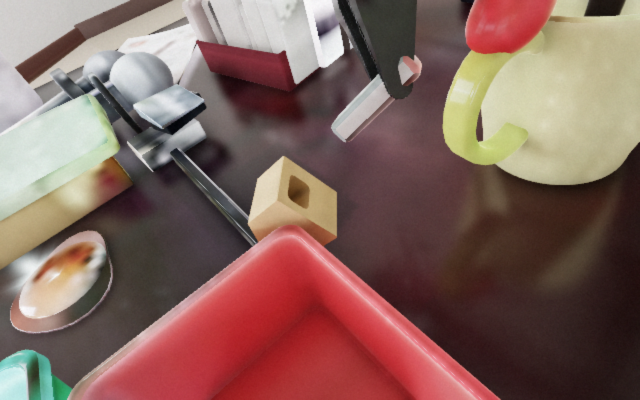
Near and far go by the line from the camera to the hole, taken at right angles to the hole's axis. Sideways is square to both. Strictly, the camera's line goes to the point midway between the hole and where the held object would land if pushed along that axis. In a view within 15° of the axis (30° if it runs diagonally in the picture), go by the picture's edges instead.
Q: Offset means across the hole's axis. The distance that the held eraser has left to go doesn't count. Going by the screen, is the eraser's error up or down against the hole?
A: The error is up on the screen.

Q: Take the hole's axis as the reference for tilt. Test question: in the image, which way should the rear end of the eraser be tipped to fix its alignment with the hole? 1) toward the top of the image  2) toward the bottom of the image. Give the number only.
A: 2

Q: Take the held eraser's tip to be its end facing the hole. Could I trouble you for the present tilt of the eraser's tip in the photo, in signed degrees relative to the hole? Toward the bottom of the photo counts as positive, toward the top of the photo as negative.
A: +4°

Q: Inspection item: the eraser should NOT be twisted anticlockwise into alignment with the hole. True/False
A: False

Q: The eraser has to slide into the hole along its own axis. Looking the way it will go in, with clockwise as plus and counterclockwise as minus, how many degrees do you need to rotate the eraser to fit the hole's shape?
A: -19°

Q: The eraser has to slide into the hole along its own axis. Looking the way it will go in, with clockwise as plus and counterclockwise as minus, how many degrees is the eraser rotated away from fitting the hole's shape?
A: +19°
